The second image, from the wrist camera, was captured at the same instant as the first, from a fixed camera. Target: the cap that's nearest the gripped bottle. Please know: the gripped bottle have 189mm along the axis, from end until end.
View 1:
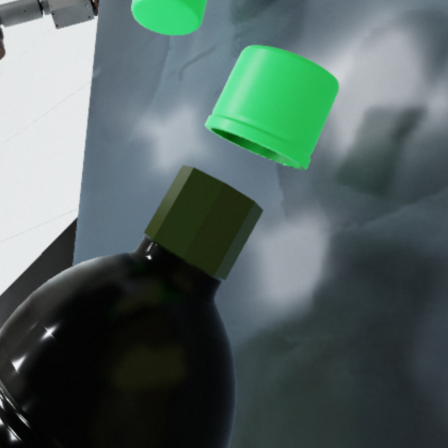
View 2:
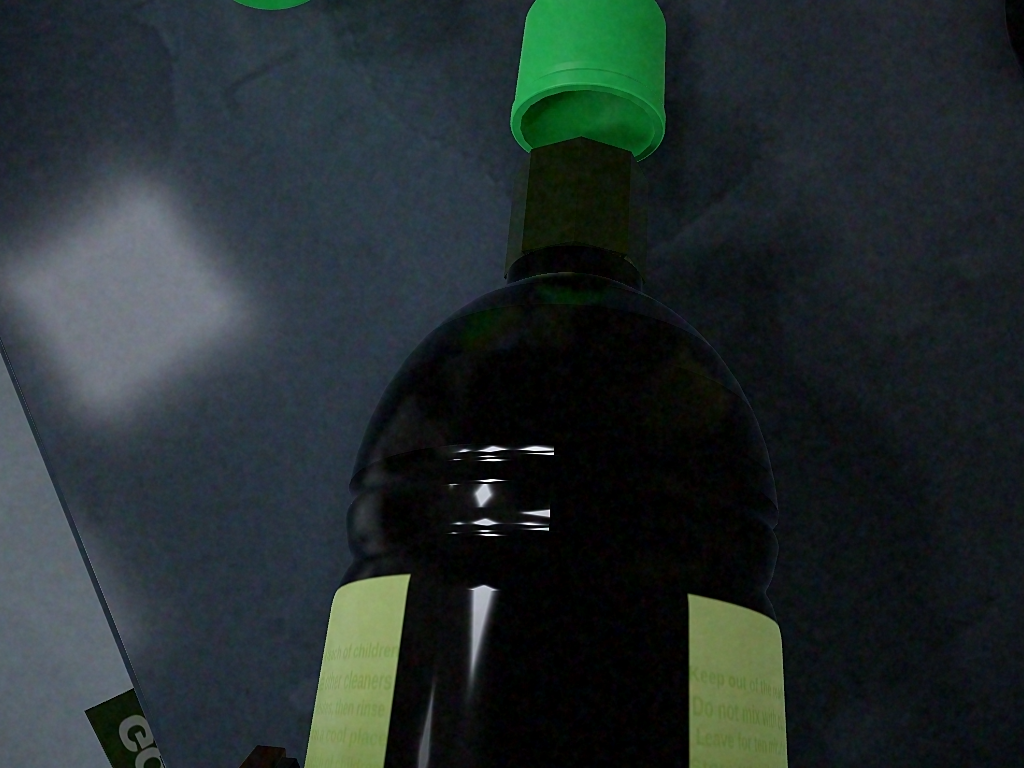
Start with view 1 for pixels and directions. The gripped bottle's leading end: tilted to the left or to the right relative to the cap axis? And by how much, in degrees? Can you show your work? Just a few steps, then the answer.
Leading end at [222, 187]
50 mm back along its center line: [131, 352]
If it were straight, that would be at [146, 353]
The difference has a component of 13.8 px to the left
At about 3.79 px/mm, that's 13.8 / 3.79 = 3.6 mm
Its rear end leans asin(3.6 / 50) = 4° that way, so its leading end points to the right
Final answer: Right, 4°
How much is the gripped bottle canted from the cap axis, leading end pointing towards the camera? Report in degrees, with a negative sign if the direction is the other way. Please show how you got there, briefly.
If it were straight, the gripped bottle would be seen about 90° from end-on
It's seen about 84° from end-on
Its rear end leans 90 - 84 = 6° nearer to the camera, so its leading end points further from the camera
Final answer: -6
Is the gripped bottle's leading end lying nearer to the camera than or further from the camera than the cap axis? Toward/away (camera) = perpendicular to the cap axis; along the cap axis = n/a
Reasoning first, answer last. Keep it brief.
View 1: leading end at [222, 187], cap at [253, 147]
View 2: leading end at [580, 181], cap at [586, 131]
Let g be the gap along the axis, d the offset away from view 1's camera, and s the offset to the right in view 1
s ≈ -3.3 mm
In view 1 it looks 13.4 mm out along the axis: 1.0 g + 0.1 d = 13.4
In view 2 it looks -0.3 mm across the axis (right is positive): -0.66 d + 0.75 s = -0.3
Solving: g = 13.7 mm, d = -3.3 mm
Final answer: Nearer
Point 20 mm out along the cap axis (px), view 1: [224, 212]
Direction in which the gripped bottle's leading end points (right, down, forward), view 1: [0.50, -0.86, 0.11]
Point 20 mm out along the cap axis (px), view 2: [579, 222]
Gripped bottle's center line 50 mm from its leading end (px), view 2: [565, 431]
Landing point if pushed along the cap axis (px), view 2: [586, 117]
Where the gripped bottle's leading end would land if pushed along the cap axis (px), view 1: [243, 141]
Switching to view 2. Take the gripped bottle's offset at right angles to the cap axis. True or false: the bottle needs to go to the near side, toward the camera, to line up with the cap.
False
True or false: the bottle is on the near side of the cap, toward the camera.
True
